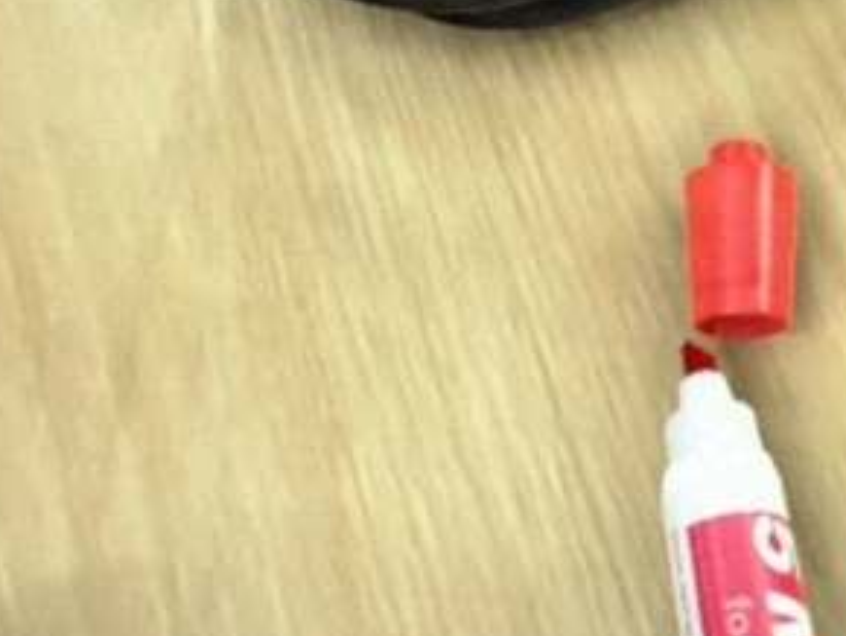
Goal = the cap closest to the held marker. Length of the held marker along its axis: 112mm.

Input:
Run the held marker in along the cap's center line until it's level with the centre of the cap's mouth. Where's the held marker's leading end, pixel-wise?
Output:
[691, 320]
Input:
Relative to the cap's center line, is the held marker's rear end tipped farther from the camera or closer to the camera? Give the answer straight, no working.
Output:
Closer
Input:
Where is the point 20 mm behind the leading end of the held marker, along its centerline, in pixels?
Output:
[712, 466]
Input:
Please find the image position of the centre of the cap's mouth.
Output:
[740, 326]
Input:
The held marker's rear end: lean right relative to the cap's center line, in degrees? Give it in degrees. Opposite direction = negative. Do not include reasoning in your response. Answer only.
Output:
9
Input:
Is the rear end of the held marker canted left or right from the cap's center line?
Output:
Right
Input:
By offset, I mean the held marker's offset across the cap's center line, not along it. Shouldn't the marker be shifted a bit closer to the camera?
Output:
No
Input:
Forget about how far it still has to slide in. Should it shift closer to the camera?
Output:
No
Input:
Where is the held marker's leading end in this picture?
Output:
[691, 344]
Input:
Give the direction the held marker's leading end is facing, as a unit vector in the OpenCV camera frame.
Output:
[-0.19, -0.81, 0.55]
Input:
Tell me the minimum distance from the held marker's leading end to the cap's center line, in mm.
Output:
8
